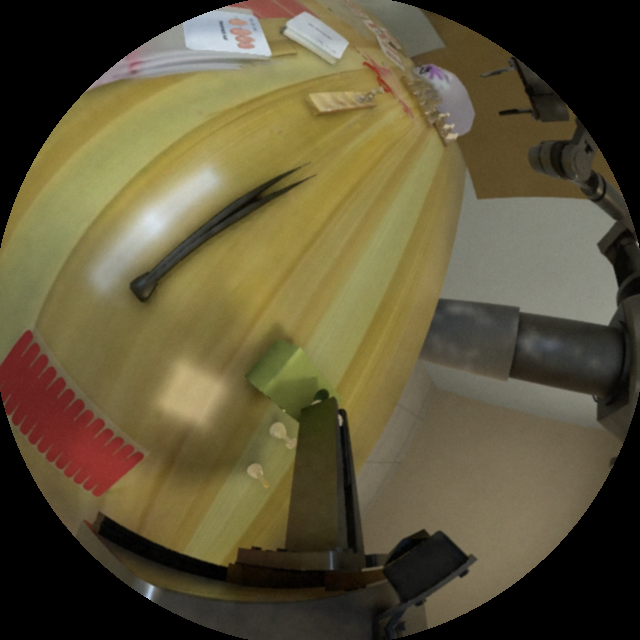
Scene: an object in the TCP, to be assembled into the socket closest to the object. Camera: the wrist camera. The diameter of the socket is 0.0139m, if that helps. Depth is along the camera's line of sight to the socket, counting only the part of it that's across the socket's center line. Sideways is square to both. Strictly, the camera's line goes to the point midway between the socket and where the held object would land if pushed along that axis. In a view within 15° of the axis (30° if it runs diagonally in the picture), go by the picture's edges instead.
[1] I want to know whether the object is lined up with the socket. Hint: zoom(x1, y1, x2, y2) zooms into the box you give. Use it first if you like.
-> zoom(260, 350, 360, 450)
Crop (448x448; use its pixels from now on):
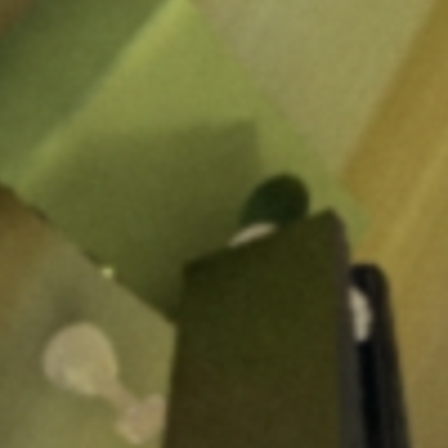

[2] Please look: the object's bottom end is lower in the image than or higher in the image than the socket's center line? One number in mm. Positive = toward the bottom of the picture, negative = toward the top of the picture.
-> 7.4

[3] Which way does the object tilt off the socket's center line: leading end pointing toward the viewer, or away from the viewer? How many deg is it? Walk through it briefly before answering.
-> If it were straight, the object would be seen about 49° from end-on
It's seen about 41° from end-on
Its back end leans 49 - 41 = 8° toward the viewer, so its leading end points away from the viewer
Answer: away, 8°
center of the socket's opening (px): (274, 216)
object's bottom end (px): (255, 262)
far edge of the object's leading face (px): (282, 277)
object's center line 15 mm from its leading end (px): (317, 301)
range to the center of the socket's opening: 15.4 cm
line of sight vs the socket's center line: 48°
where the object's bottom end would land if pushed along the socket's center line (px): (240, 253)
